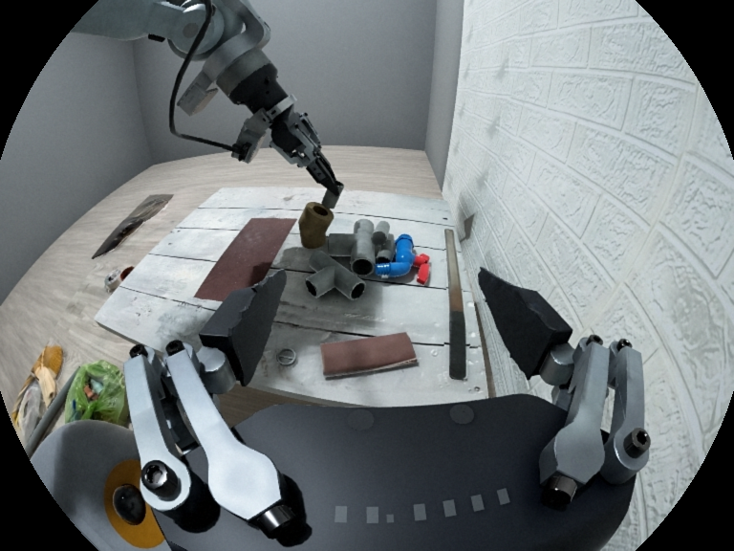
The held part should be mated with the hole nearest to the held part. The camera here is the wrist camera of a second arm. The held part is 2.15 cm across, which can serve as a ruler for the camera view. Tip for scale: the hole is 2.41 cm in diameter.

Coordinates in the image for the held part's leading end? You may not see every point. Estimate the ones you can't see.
[327, 205]

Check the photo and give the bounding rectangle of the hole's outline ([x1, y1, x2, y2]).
[312, 205, 327, 215]

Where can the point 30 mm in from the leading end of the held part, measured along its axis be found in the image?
[335, 187]

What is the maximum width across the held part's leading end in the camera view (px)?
14 px

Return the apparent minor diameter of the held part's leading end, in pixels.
6 px

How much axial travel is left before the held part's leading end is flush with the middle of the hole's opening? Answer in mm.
8 mm

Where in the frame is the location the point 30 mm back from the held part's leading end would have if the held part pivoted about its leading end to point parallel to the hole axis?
[337, 188]

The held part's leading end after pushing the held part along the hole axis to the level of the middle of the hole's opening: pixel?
[325, 209]

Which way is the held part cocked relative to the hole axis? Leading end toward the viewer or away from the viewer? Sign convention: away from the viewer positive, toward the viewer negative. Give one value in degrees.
-1

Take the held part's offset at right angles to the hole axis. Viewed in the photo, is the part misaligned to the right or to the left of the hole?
Right

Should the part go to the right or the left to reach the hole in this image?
The left

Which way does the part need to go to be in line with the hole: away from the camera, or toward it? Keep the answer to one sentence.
It needs to go toward the camera.

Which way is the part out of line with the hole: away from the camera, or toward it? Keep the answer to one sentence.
It is out of line away from the camera.
